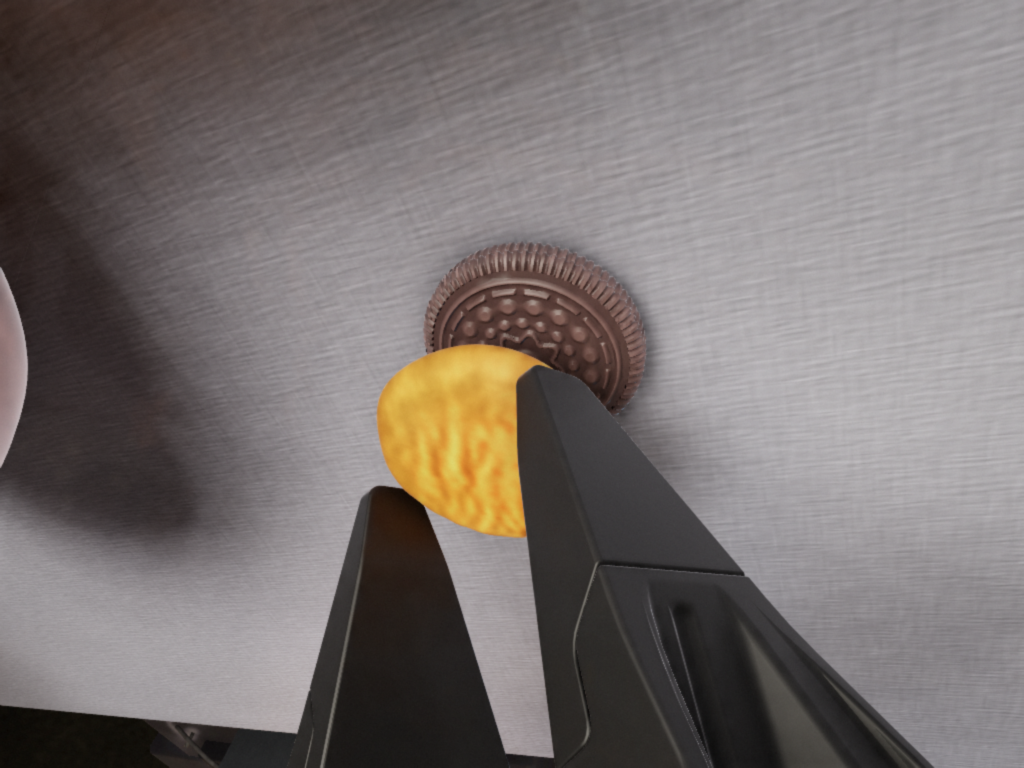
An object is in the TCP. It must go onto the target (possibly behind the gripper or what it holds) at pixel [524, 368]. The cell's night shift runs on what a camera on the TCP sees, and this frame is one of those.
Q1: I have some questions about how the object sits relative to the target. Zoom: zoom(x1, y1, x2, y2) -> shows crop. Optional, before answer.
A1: zoom(320, 250, 660, 590)
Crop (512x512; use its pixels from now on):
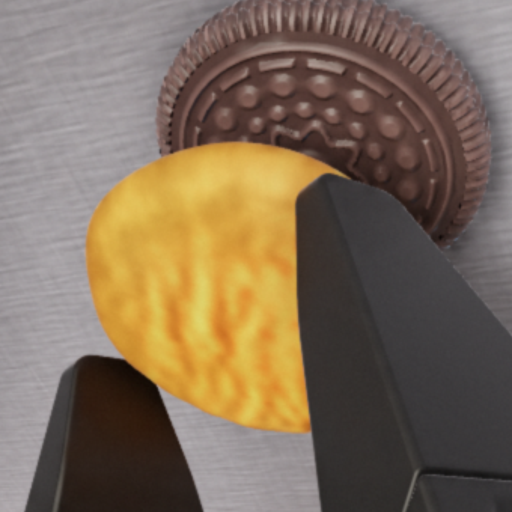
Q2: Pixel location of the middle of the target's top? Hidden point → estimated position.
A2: (307, 177)
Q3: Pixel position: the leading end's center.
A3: (269, 284)
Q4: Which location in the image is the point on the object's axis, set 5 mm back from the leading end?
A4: (257, 314)
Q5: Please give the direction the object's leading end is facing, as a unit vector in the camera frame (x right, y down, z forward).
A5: [0.26, -0.62, 0.74]
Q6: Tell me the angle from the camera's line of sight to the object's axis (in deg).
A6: 47.3
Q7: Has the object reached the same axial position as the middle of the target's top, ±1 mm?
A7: no
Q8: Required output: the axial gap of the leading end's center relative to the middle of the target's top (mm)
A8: 15
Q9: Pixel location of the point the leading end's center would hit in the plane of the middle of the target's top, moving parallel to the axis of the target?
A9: (297, 205)
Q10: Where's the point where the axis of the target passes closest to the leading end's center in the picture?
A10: (279, 256)
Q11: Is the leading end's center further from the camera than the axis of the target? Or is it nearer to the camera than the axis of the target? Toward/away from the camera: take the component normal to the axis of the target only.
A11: further
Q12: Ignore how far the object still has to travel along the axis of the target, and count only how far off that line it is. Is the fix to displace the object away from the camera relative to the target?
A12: No
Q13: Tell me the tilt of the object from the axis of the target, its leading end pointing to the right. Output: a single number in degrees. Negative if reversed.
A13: +1.3
